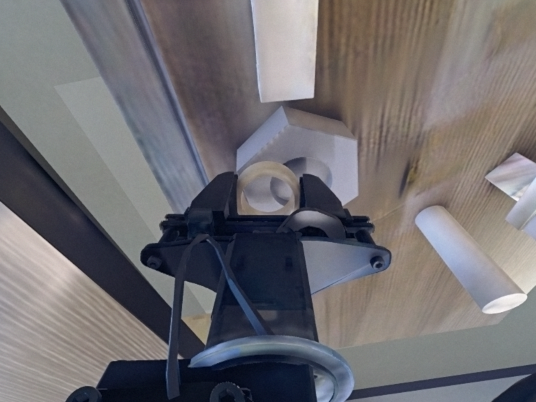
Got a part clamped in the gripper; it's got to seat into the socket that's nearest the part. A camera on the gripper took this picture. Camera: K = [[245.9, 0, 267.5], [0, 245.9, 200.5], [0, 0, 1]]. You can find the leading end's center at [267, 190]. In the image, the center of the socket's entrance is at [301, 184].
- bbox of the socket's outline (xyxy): [269, 156, 332, 208]
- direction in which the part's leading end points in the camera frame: [0.00, -0.47, 0.88]
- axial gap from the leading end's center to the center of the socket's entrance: 8.4 mm
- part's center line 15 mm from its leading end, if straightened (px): [269, 205]
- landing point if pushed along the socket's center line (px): [266, 183]
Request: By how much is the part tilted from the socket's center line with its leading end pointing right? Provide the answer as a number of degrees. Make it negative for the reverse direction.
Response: 2
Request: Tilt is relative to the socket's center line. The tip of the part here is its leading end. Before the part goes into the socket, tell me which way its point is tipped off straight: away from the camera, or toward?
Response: Away
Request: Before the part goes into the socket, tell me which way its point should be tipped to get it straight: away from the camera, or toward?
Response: Toward
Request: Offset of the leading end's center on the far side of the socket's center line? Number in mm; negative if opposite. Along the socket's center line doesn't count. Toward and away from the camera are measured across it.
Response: -8.1
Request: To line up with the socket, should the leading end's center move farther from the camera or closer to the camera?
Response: farther
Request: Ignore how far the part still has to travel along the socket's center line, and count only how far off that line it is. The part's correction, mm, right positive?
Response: 23.0 mm
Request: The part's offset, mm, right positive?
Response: -23.0 mm
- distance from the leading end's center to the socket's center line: 24.4 mm
